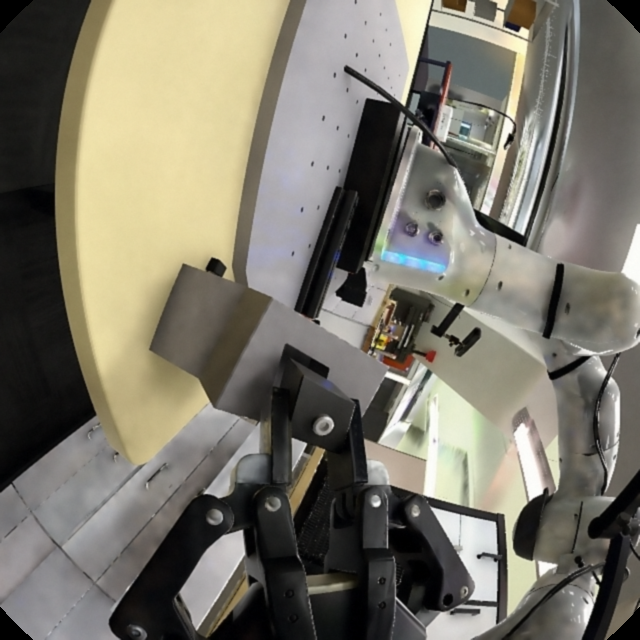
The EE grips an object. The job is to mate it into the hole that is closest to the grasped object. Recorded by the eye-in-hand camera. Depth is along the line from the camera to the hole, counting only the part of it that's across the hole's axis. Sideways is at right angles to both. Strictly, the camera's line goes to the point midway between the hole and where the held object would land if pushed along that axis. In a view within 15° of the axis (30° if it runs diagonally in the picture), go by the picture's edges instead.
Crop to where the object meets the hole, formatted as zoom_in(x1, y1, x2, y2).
zoom_in(220, 290, 390, 460)
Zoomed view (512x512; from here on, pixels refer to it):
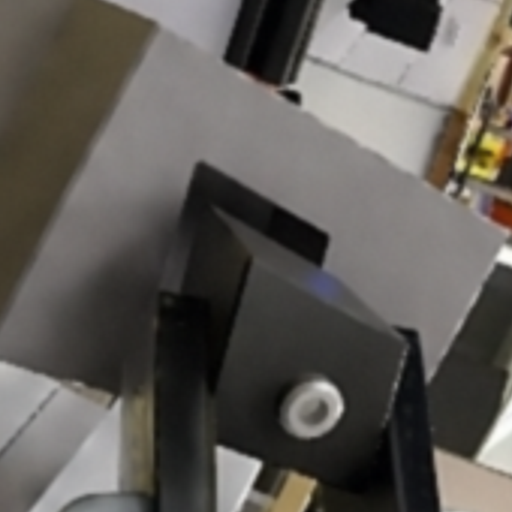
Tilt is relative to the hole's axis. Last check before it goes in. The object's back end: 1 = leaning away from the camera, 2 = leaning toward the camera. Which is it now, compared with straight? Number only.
2
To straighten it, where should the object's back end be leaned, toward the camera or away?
It should be leaned away from the camera.
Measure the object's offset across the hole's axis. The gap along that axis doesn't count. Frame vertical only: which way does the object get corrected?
Toward the top
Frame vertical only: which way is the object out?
Toward the bottom
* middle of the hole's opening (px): (245, 287)
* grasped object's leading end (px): (258, 315)
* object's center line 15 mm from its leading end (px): (288, 356)
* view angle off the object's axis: 27°
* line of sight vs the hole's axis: 41°
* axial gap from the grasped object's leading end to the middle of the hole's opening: 6.4 mm
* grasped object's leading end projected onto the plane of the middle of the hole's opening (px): (236, 297)
